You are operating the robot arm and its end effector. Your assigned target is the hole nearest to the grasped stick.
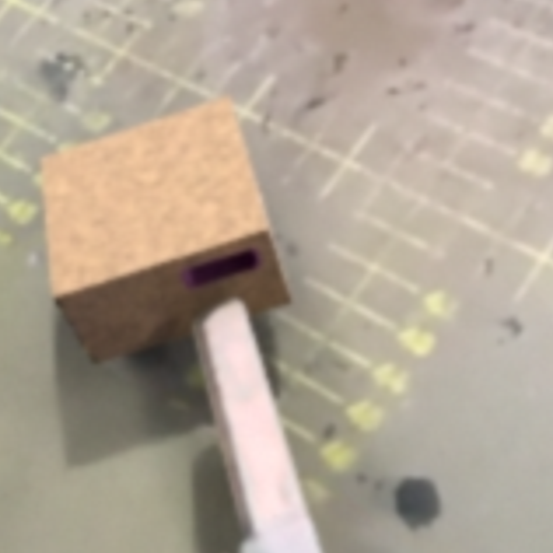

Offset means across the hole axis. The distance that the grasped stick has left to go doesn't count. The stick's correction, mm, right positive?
2.8 mm
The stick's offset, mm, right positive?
-2.8 mm
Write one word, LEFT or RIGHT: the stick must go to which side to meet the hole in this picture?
RIGHT
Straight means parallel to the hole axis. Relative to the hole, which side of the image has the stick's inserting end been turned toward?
Left
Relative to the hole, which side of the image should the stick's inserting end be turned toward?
Right
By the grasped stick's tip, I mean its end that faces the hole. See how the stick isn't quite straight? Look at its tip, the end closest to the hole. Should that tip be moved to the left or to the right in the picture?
Right
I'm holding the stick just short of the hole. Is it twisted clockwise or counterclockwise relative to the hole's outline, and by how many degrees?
Counterclockwise, 14 degrees.
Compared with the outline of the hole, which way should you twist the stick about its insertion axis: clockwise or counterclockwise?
Twist it clockwise.
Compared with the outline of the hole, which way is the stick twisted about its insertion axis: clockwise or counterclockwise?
It's twisted counterclockwise.
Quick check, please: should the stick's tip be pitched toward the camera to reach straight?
Yes
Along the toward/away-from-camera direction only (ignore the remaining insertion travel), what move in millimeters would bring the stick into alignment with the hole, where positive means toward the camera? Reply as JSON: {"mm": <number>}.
{"mm": 4.8}
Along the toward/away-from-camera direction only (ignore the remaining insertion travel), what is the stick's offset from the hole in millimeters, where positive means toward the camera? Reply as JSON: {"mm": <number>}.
{"mm": -4.8}
